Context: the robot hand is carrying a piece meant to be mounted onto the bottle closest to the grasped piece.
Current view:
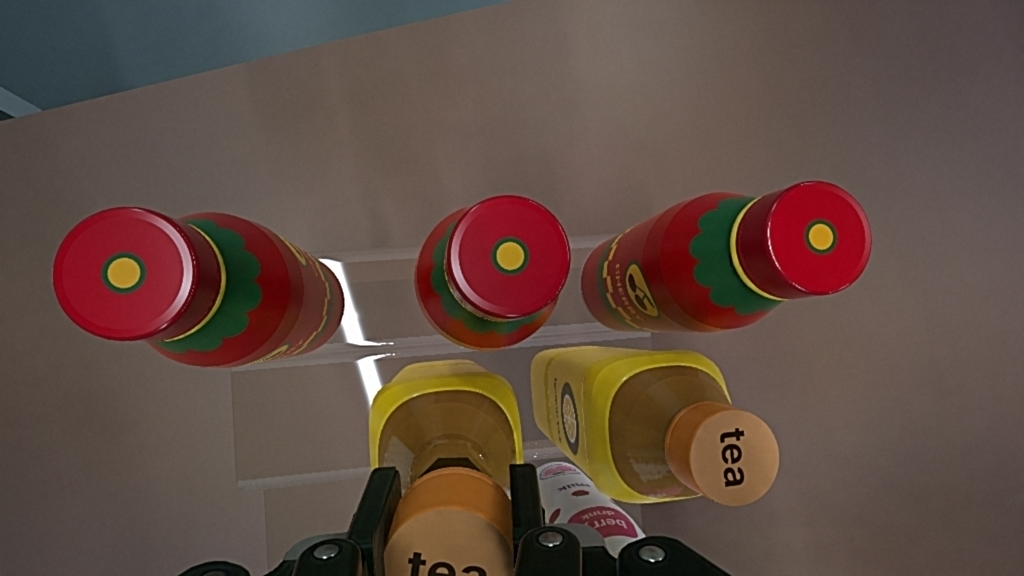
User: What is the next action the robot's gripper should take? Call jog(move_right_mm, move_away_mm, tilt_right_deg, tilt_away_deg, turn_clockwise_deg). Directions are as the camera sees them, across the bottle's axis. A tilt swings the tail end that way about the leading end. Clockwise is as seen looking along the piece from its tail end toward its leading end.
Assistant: jog(-0.1, -0.2, 8, -12, 0)
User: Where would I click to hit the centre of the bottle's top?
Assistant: (452, 493)
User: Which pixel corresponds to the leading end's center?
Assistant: (455, 522)
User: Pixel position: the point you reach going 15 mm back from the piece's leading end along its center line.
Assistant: (450, 556)
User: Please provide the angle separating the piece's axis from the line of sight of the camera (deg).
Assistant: 30
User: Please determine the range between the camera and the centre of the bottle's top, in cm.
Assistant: 19.2 cm
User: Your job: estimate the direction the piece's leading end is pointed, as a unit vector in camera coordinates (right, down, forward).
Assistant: [-0.01, -0.15, 0.99]
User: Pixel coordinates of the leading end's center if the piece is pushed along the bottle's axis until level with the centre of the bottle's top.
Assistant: (452, 493)
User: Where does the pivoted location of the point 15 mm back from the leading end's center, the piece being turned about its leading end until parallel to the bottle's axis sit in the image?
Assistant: (458, 542)
